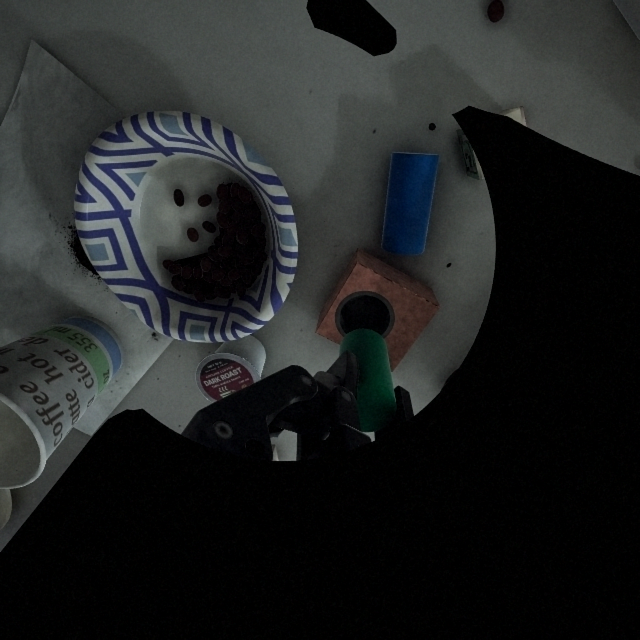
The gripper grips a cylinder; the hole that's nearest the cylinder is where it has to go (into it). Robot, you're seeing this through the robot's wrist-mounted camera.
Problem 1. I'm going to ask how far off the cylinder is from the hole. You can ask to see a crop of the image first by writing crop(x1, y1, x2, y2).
crop(280, 250, 450, 420)
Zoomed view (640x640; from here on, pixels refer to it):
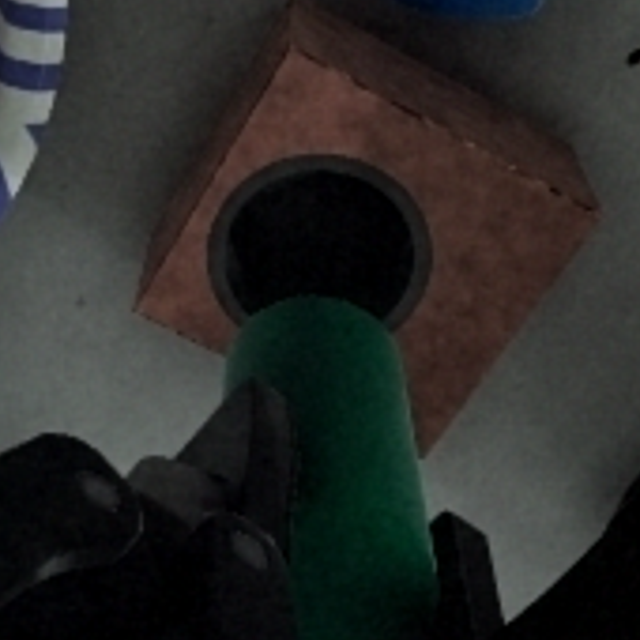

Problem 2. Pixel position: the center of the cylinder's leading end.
[312, 374]

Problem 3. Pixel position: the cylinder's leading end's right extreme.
[402, 374]

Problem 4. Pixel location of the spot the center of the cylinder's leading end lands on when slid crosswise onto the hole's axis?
[319, 345]

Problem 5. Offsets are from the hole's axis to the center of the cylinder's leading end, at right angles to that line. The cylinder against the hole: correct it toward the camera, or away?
toward the camera

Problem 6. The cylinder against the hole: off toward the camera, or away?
away

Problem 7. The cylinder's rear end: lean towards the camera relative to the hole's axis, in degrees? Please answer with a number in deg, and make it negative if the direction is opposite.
1

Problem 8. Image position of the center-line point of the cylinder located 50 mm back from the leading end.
[319, 552]

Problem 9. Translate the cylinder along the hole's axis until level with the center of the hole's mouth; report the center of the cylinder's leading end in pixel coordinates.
[312, 286]

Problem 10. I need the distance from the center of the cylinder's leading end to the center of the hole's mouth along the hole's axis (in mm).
33.3 mm

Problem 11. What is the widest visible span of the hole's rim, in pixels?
191 px

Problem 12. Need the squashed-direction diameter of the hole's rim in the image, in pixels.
171 px

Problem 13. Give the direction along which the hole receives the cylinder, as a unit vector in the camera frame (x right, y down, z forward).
[0.10, -0.42, 0.90]

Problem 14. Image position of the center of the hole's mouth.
[318, 259]

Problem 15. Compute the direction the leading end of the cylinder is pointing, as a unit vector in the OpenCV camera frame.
[0.08, -0.40, 0.91]

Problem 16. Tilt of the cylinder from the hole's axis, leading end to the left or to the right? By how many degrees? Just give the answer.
Left, 1 deg

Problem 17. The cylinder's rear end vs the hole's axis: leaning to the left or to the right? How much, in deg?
Right, 1 deg
